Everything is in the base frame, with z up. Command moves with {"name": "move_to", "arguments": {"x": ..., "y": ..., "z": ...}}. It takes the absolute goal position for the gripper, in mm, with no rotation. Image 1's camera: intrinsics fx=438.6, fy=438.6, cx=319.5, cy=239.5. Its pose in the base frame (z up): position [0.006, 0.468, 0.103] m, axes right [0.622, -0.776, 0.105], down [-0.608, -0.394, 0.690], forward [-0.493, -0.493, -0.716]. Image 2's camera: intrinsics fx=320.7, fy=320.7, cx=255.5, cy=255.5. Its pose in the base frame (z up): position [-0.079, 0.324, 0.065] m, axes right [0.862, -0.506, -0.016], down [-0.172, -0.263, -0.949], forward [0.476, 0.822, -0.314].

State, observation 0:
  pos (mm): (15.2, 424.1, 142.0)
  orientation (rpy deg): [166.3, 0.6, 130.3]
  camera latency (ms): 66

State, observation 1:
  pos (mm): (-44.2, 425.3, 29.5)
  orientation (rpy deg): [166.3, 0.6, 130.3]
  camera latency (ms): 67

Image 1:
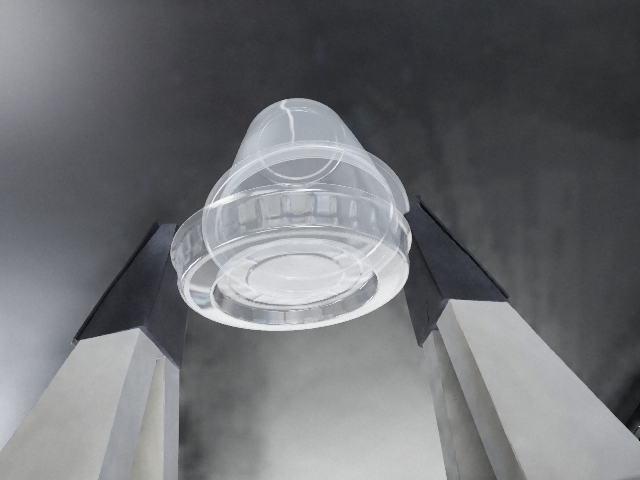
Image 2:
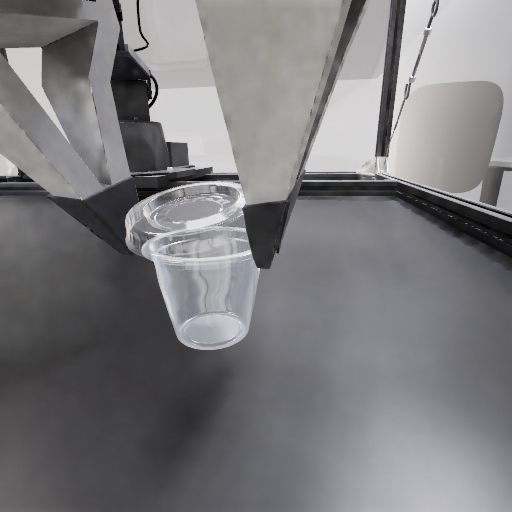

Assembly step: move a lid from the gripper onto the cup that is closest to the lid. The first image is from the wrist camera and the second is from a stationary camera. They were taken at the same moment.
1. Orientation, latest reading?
[166.3, 0.6, 130.3]
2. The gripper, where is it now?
(-44.2, 425.3, 29.5)
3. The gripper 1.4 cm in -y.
{"name": "move_to", "arguments": {"x": -44.2, "y": 411.3, "z": 29.5}}
